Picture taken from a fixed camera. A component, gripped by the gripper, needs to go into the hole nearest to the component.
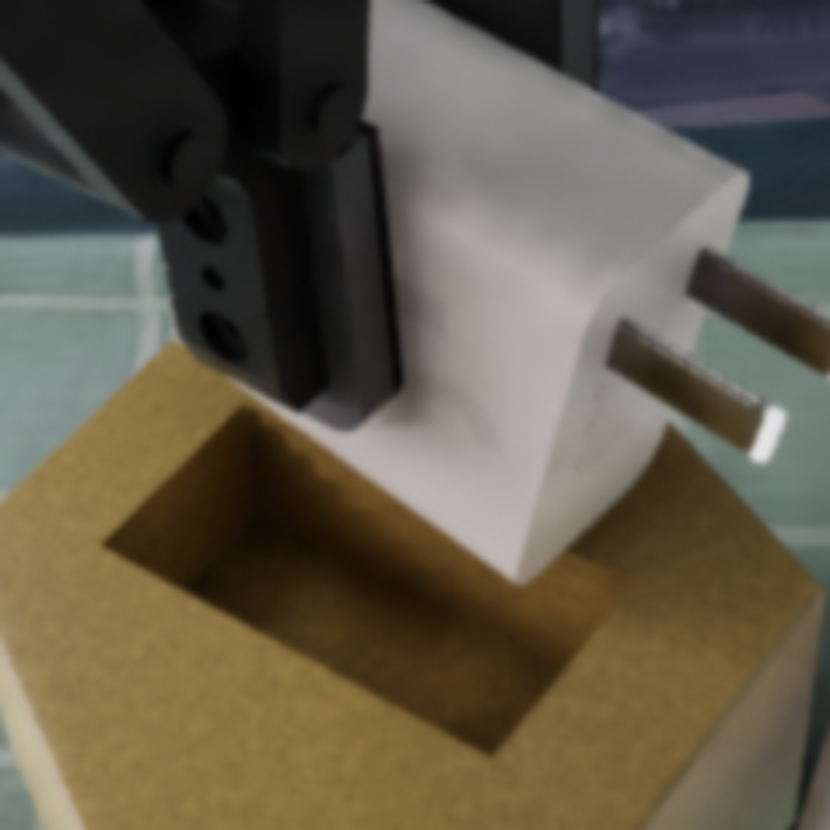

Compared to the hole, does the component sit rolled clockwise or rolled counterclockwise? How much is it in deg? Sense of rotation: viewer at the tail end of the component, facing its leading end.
clockwise, 5 degrees

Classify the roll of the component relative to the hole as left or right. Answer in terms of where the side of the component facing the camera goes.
left

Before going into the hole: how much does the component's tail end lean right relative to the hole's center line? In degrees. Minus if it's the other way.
8

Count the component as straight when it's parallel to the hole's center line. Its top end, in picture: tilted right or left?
right

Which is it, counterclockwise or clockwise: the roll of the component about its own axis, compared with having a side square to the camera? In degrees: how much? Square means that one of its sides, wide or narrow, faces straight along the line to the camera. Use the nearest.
clockwise, 31 degrees

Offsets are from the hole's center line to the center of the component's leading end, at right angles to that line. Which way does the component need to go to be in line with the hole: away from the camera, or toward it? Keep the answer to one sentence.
It needs to go toward the camera.

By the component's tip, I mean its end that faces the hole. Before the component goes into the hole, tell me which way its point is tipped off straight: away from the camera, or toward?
Away

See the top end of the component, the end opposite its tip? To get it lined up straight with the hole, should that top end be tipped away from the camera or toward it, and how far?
Away from the camera, 7 degrees.

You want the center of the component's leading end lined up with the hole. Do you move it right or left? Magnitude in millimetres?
left, 6.6 mm

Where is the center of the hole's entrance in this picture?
[354, 562]

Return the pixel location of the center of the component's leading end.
[401, 410]

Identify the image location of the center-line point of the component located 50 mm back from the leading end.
[458, 99]

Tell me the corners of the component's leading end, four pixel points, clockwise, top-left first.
[180, 350], [300, 254], [641, 477], [518, 593]

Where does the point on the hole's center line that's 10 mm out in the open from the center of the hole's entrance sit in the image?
[348, 503]

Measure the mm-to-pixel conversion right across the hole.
9.1

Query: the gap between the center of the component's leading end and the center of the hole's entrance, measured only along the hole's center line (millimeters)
6.5 mm

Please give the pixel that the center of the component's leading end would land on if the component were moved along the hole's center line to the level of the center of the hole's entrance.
[403, 449]

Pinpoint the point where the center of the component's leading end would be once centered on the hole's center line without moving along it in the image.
[350, 524]

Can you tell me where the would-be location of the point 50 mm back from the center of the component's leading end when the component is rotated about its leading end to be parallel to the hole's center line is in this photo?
[377, 63]

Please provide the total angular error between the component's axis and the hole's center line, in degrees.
11 degrees
